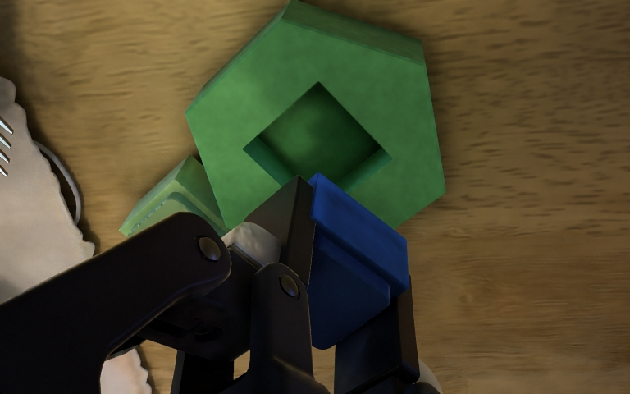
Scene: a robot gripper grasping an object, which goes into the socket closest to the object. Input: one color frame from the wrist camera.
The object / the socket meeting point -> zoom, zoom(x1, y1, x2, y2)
zoom(180, 10, 510, 340)
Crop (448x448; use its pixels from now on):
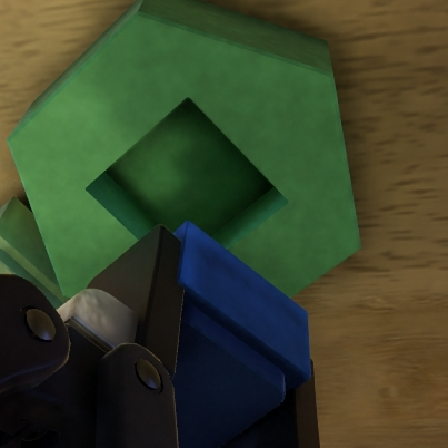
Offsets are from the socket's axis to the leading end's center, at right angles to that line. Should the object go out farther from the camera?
No
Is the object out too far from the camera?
Yes
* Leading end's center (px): (196, 312)
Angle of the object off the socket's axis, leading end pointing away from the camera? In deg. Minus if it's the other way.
-5
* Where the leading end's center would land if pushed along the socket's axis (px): (206, 241)
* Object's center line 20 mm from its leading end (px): (189, 381)
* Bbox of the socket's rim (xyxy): [84, 96, 289, 283]
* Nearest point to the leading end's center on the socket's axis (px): (172, 262)
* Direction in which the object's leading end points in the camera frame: [0.08, -0.57, 0.82]
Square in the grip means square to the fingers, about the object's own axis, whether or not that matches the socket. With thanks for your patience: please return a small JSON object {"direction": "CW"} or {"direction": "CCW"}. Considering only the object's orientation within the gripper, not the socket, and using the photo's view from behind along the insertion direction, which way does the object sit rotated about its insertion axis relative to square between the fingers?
{"direction": "CCW"}
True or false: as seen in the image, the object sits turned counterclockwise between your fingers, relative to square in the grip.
True
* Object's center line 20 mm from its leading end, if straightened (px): (187, 373)
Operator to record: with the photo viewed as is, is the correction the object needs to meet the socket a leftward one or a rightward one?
Leftward
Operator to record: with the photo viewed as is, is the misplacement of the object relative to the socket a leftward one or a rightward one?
Rightward
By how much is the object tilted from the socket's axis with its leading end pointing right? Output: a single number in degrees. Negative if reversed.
-1
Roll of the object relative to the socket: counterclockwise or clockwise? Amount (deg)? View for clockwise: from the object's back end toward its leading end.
Counterclockwise, 5°
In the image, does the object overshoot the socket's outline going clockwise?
No.
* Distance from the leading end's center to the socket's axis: 12.6 mm
